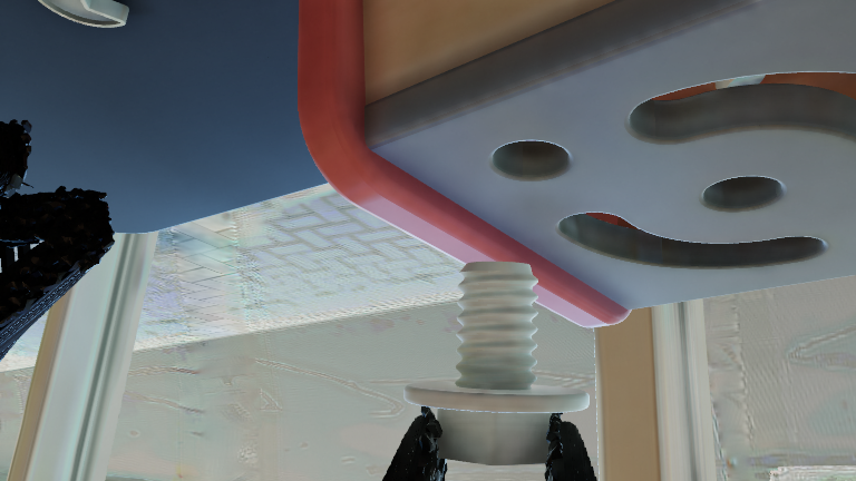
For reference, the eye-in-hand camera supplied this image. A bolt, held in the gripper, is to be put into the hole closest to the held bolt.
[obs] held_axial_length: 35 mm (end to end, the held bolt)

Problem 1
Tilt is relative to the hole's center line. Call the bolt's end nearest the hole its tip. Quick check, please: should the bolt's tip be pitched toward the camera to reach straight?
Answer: No

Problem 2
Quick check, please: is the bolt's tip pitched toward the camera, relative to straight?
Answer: Yes

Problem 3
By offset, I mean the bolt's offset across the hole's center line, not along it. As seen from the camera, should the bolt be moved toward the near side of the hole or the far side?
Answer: far

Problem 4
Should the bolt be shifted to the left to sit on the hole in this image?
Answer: No

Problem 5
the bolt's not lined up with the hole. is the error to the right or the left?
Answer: to the left
